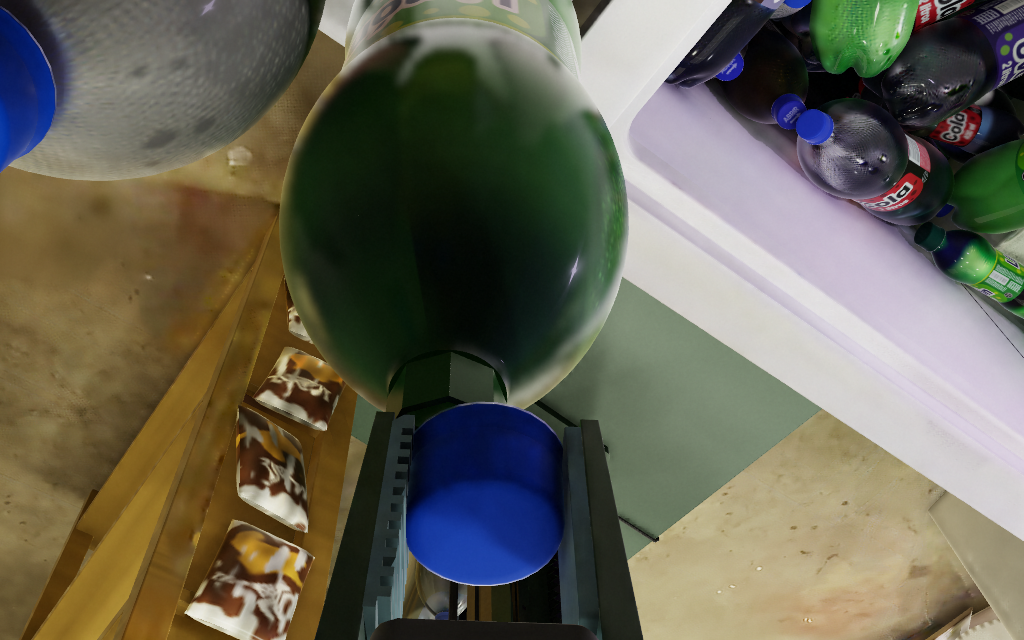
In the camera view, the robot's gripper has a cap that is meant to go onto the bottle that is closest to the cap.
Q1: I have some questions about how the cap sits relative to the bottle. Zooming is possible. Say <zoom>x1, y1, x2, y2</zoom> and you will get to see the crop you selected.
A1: <zoom>360, 260, 720, 620</zoom>
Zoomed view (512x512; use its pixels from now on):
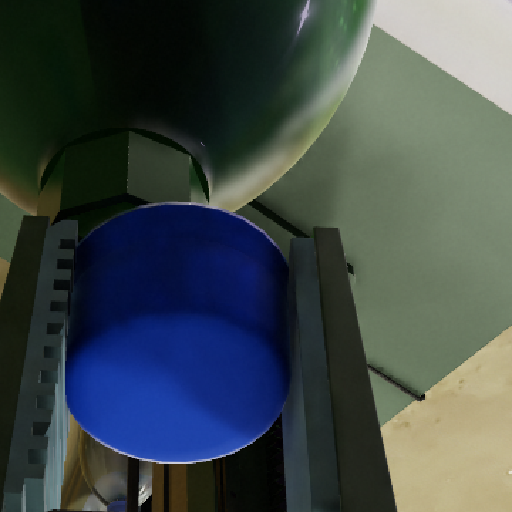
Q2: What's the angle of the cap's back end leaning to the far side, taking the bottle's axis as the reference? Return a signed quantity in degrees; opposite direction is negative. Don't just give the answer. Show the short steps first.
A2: Leading end at (177, 291)
10 mm back along its center line: (176, 343)
If it were straight, that would be at (178, 342)
The difference has a component of 1.1 px to the far side
At about 5.63 px/mm, that's 1.1 / 5.63 = 0.2 mm
Its back end leans asin(0.2 / 10) = 1° that way, so its leading end points to the near side
Final answer: 1
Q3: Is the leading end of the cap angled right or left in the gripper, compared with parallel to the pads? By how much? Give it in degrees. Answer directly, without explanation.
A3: 0°
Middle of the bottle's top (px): (121, 265)
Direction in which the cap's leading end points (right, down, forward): [-0.01, -0.56, 0.83]
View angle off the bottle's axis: 40°
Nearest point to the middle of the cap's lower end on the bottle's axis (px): (119, 293)
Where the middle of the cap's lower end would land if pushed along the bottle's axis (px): (177, 263)
